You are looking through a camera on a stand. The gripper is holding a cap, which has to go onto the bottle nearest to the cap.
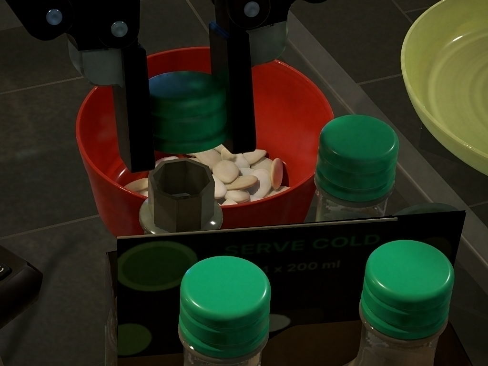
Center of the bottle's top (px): [181, 178]
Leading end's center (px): [185, 137]
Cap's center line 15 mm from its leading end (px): [181, 90]
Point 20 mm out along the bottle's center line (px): [182, 127]
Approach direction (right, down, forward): [-0.04, 0.76, 0.64]
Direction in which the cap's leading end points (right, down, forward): [0.05, 0.90, 0.43]
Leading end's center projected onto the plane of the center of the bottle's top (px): [184, 186]
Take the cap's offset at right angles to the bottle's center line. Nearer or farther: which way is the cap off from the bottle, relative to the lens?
Nearer
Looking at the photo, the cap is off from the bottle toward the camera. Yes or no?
Yes
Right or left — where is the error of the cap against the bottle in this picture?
Right
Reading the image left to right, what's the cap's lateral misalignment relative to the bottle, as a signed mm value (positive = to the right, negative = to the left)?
+1 mm
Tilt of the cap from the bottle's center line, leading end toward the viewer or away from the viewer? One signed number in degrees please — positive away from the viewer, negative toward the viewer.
-14.6
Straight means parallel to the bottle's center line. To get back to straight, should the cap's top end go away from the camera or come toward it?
Toward
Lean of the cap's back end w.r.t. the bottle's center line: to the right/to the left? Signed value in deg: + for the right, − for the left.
-4.9
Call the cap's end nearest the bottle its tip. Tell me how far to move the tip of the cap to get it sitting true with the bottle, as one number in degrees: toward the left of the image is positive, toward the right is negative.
4.9°
